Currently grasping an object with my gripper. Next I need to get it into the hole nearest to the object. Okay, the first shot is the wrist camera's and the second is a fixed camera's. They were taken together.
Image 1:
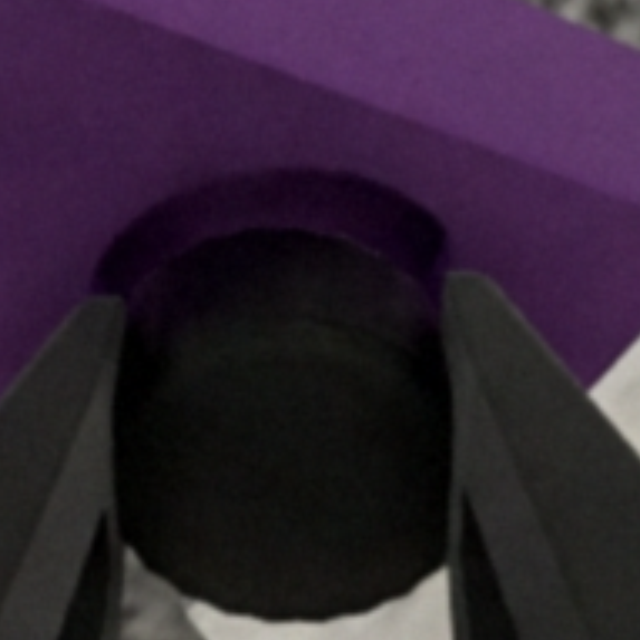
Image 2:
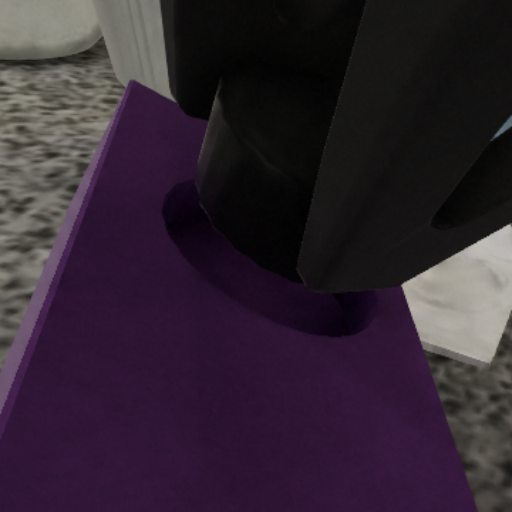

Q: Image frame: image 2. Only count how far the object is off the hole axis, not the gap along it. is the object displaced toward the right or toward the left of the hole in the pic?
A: toward the left

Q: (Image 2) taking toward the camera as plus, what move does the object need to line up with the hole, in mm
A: -1.5 mm

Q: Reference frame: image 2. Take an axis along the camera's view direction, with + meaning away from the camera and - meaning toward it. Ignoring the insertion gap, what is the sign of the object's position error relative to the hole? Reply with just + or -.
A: -

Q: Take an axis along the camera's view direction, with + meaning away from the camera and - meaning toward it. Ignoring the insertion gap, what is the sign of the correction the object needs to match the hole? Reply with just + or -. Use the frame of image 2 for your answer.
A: +

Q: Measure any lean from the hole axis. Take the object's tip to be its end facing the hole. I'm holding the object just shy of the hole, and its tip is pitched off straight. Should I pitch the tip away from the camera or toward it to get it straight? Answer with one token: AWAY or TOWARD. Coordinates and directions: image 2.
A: TOWARD

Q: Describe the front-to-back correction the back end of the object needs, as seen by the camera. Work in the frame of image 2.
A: Leaning away from the camera

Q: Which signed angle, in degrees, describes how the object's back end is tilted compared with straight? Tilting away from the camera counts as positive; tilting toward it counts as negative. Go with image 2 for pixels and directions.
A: -14°

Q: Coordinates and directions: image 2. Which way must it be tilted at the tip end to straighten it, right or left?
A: left

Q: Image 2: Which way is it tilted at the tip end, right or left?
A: right
